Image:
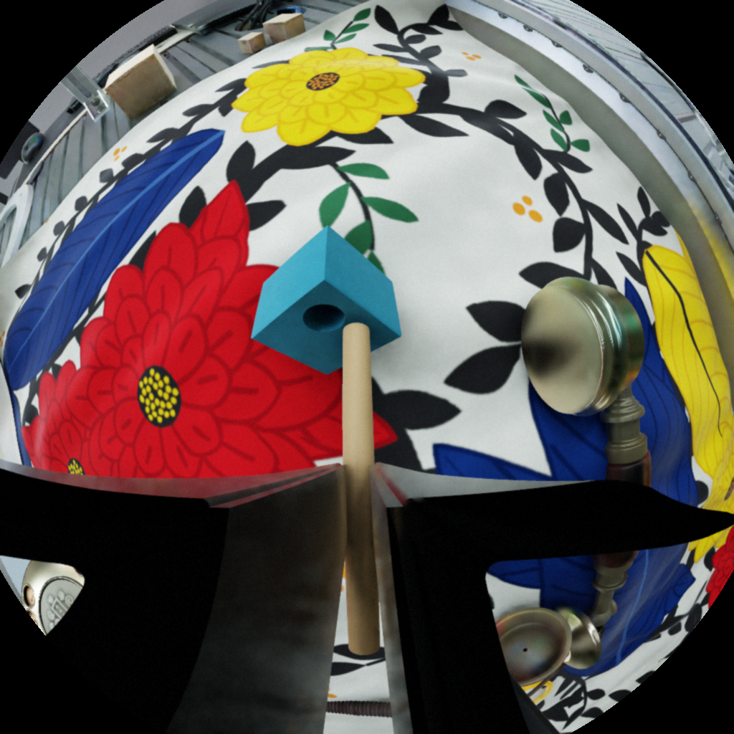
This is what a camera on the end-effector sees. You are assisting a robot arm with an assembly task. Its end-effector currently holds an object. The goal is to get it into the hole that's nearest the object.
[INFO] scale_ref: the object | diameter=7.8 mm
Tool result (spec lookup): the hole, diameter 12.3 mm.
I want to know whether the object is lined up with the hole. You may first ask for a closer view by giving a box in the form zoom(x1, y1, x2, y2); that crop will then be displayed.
zoom(280, 270, 460, 450)
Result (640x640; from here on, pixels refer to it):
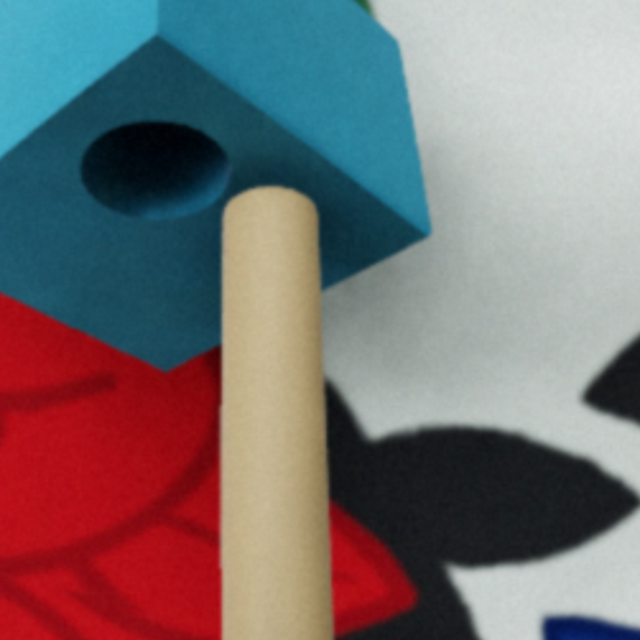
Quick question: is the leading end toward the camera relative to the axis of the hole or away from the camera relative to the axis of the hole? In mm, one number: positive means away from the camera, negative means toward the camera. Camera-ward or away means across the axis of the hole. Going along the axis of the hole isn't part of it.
2.7
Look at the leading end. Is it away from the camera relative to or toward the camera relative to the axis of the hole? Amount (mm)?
away, 2.7 mm
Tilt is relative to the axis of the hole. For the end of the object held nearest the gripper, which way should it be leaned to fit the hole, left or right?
right
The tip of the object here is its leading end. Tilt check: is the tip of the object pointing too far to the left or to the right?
right
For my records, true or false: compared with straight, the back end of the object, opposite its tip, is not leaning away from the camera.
False
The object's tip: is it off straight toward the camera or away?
Toward, by 6°.
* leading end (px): (270, 208)
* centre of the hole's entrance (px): (155, 172)
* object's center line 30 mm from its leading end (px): (276, 569)
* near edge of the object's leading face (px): (272, 182)
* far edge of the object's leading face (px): (268, 233)
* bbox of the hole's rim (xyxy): [79, 121, 230, 219]
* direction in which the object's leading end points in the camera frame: [-0.03, -0.91, 0.42]
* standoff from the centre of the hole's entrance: 1.9 mm
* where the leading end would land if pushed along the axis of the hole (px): (269, 191)
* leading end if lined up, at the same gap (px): (154, 190)
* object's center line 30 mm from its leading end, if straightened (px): (290, 556)
